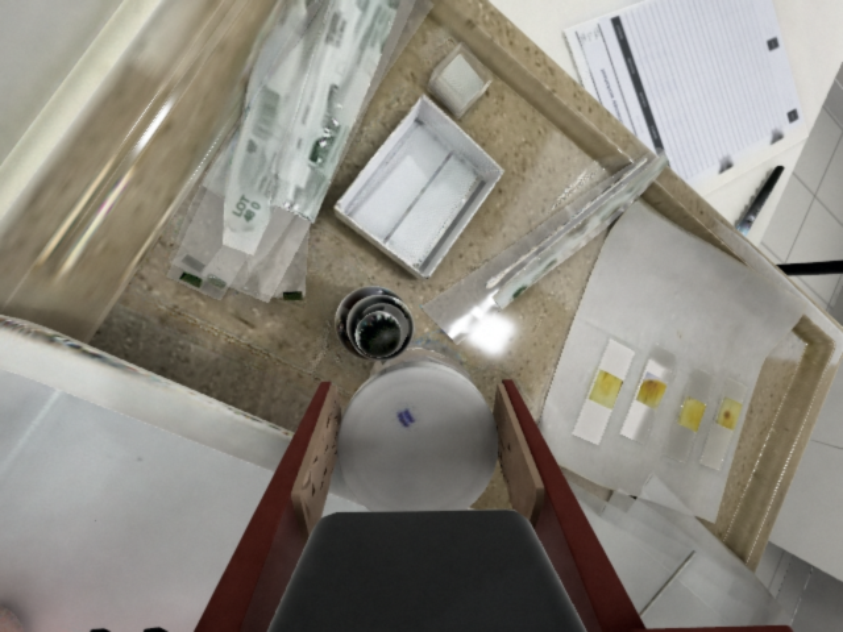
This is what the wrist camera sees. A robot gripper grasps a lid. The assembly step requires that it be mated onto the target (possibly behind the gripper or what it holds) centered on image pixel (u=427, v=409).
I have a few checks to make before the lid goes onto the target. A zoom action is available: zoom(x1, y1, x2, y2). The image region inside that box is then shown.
zoom(210, 280, 530, 600)
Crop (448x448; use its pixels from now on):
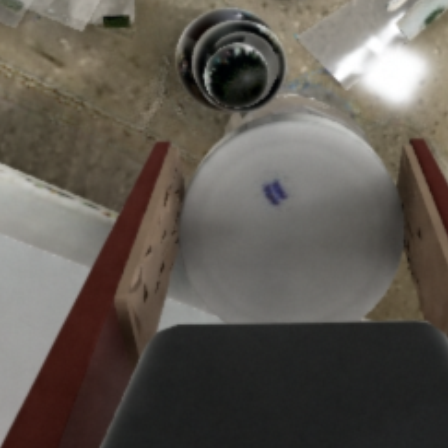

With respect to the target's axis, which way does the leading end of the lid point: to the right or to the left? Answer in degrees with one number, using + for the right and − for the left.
13

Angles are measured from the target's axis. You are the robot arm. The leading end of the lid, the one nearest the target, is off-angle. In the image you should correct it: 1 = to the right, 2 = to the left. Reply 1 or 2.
2

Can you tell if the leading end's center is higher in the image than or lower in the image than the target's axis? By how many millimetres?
0.1 mm lower

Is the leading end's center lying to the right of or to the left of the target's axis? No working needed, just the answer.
left

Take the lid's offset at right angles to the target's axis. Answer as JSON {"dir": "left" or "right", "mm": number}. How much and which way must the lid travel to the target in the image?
{"dir": "right", "mm": 11.0}

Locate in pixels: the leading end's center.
(291, 218)

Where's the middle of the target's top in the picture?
(305, 180)

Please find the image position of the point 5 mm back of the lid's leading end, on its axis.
(291, 226)

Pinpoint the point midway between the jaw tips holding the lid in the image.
(291, 178)

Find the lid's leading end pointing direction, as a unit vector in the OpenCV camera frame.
[-0.02, -0.04, 1.00]

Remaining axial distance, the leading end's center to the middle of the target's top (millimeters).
26.7 mm

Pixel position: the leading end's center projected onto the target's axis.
(332, 213)

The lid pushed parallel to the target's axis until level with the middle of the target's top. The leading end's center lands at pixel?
(271, 183)

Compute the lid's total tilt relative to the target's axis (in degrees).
13
